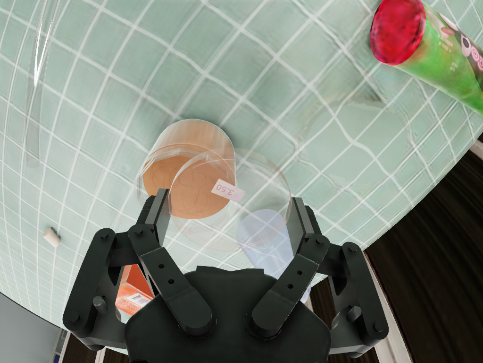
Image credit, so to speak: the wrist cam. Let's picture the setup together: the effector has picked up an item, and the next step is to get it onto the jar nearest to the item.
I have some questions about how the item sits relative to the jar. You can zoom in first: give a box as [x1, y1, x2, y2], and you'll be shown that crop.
[110, 73, 400, 363]
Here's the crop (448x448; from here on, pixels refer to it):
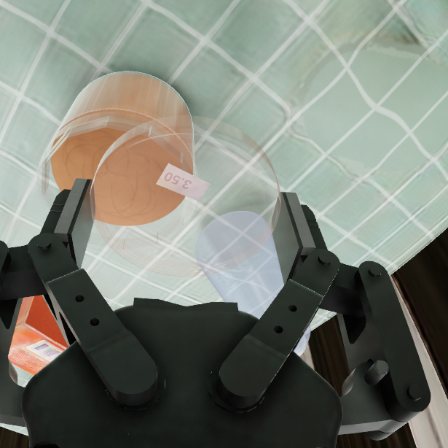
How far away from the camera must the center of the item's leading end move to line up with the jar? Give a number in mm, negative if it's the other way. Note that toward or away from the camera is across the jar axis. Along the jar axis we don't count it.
10
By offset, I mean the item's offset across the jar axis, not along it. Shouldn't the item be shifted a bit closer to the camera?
No
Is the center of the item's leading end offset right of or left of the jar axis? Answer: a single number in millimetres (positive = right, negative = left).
33
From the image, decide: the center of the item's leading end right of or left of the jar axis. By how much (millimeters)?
33 mm right
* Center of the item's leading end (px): (185,199)
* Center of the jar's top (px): (115,195)
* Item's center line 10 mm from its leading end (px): (185,214)
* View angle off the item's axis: 38°
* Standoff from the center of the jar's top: 9 mm
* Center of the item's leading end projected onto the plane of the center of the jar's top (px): (185,188)
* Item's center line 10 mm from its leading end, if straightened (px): (185,214)
